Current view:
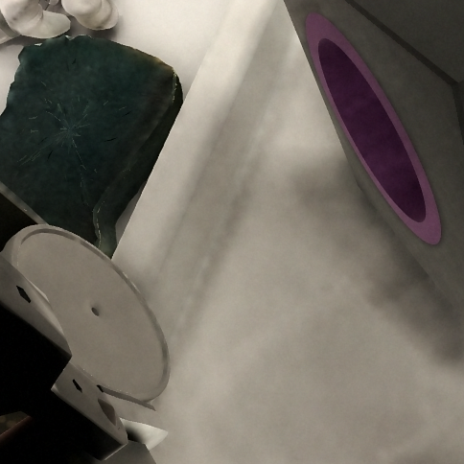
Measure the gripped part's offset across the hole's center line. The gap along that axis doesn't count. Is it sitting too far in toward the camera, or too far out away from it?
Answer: Too far out away from it
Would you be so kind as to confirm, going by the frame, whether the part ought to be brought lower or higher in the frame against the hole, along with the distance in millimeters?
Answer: Higher, 5 mm
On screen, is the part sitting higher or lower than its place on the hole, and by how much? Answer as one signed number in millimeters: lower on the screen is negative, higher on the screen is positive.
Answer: -5 mm
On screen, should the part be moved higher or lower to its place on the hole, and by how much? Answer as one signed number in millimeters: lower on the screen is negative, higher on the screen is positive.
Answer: +5 mm
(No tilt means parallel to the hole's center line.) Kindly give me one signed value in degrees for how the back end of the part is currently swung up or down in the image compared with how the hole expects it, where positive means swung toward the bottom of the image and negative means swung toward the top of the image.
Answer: +7°
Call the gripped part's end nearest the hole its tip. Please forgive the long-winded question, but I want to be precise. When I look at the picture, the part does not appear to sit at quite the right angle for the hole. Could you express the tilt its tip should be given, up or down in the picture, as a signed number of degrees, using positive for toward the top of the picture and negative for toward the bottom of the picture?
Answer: -7°
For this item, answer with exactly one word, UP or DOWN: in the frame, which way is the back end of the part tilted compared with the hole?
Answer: DOWN
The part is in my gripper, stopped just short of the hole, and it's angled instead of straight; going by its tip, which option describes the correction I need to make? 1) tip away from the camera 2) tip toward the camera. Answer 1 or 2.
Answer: 1
